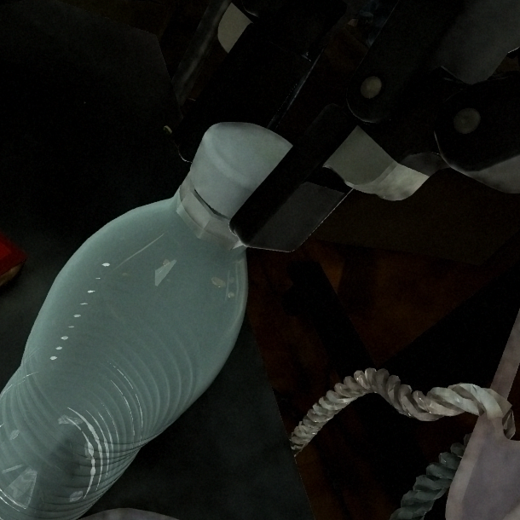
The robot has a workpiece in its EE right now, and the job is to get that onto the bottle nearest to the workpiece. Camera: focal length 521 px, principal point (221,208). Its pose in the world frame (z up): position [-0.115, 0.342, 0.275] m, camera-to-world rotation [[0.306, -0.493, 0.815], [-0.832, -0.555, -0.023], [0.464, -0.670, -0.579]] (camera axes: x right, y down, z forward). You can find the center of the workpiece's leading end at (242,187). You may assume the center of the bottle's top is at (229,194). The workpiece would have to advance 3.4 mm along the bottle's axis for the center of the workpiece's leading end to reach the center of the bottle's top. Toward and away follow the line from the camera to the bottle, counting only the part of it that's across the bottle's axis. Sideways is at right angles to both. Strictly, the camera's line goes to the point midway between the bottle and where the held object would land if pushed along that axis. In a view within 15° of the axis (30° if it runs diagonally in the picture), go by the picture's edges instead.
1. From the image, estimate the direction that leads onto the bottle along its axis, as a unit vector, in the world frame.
[0.00, 0.00, -1.00]
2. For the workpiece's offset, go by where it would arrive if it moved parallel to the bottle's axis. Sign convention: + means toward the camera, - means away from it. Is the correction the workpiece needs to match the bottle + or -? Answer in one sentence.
The correction is +.
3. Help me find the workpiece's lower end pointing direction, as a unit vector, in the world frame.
[0.03, -0.12, -0.99]
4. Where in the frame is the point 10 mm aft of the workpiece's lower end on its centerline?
(257,158)
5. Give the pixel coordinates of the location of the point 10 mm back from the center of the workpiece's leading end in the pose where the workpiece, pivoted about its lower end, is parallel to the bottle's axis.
(261,160)
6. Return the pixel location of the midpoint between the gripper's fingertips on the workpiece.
(229,194)
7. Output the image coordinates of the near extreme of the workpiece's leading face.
(223,216)
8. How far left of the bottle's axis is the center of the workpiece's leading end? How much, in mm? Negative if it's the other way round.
-1.8
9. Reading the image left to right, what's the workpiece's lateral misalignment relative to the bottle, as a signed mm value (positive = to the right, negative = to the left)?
+1.8 mm
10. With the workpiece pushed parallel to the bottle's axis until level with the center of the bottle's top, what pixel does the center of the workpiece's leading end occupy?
(235,196)
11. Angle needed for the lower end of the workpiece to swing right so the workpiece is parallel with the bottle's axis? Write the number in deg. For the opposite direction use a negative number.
-6.6
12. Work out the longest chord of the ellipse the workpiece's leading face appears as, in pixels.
111 px
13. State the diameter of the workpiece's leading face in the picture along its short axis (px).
63 px
